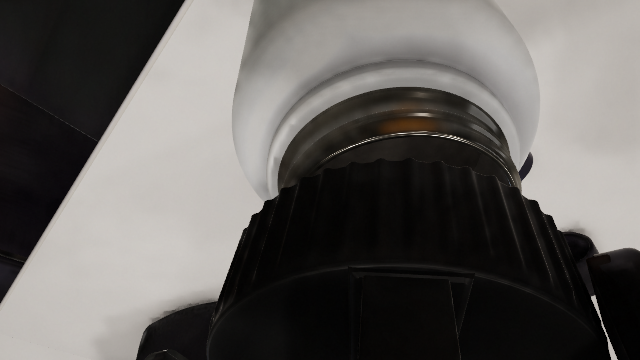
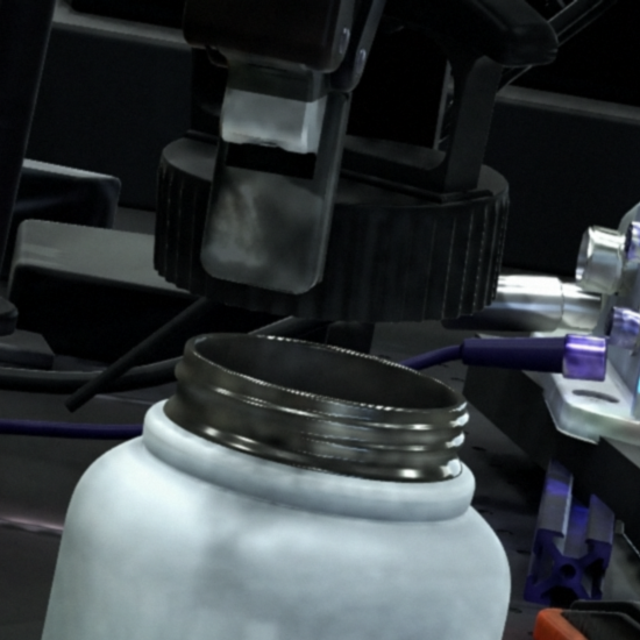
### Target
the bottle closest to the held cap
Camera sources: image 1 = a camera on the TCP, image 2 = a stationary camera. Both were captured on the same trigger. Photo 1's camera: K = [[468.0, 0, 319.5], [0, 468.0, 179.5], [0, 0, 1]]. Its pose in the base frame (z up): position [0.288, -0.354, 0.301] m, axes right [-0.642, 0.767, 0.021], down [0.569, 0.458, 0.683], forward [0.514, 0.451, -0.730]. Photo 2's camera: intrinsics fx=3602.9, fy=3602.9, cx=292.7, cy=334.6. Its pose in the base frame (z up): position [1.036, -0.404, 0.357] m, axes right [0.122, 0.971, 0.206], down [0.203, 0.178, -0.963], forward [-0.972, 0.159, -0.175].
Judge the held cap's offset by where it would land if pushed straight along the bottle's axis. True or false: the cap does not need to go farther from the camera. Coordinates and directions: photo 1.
False
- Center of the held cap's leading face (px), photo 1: [395, 282]
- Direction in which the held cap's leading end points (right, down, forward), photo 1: [0.10, -0.65, 0.75]
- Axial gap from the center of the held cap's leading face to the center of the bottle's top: 17.8 mm

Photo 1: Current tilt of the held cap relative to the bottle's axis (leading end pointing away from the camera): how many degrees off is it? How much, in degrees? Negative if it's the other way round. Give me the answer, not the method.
4

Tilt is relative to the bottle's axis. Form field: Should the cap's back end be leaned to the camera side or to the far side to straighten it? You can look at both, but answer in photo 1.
The back end should be leaned 4° to the far side.
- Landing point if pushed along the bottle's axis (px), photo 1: [384, 219]
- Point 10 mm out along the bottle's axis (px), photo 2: [337, 321]
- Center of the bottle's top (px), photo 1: [399, 225]
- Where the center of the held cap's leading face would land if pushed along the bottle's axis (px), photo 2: [306, 367]

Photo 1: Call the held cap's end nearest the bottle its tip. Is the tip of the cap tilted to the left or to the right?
The tip is tilted to the right.

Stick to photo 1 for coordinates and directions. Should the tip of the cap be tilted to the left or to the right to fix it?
The tip should be tilted to the left.
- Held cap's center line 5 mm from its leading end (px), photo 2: [327, 256]
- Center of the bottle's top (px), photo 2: [327, 370]
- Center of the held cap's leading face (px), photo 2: [324, 280]
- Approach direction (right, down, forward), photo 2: [-0.21, 0.96, 0.18]
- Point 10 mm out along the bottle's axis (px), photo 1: [406, 258]

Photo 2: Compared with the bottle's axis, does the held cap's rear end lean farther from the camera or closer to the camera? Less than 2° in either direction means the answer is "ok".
Closer
